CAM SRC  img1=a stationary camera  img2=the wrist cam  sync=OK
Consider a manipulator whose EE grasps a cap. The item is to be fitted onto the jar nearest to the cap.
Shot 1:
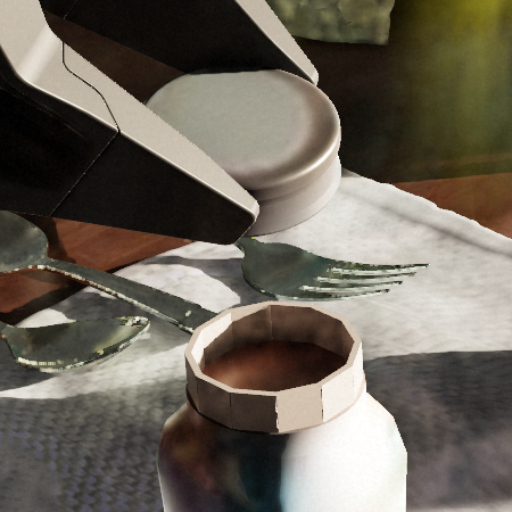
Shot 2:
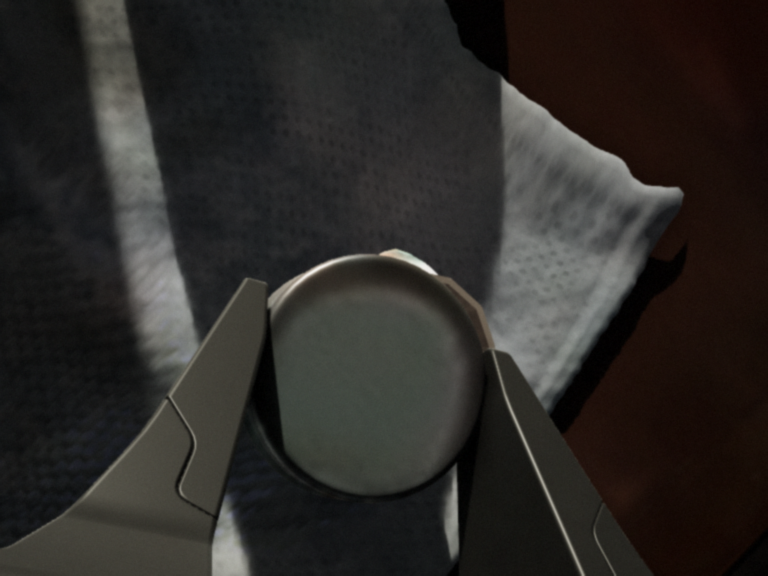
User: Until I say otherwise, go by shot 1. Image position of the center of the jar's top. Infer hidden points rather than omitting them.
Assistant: (272, 346)
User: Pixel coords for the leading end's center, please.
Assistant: (237, 172)
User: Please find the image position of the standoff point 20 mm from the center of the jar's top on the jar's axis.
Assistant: (267, 261)
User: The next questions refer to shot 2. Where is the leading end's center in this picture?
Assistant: (352, 379)
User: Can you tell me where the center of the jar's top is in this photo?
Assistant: (415, 350)
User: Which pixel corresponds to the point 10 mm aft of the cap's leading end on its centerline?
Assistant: (370, 376)
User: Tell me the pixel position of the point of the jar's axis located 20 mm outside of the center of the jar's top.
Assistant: (436, 348)
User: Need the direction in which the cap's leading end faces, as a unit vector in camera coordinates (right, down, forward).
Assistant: [-0.35, 0.15, 0.93]
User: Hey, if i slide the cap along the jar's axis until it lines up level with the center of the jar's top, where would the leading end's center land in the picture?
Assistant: (333, 378)
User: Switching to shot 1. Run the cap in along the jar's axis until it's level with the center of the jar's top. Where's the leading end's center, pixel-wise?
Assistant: (247, 301)
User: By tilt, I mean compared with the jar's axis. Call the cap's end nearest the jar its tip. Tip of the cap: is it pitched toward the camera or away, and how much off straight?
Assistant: Away, 10.8°
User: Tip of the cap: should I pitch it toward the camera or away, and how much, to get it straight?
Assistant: Toward, 10.8°
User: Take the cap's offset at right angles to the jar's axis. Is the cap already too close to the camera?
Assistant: No
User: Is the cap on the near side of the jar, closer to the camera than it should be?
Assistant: No
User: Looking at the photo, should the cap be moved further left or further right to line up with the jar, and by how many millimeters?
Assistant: Further right, 4.6 mm
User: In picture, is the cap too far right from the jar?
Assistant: No
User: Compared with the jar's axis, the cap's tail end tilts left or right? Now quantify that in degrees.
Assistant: Right, 2.6°
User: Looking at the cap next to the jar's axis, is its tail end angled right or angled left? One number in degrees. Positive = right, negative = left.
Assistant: 2.6
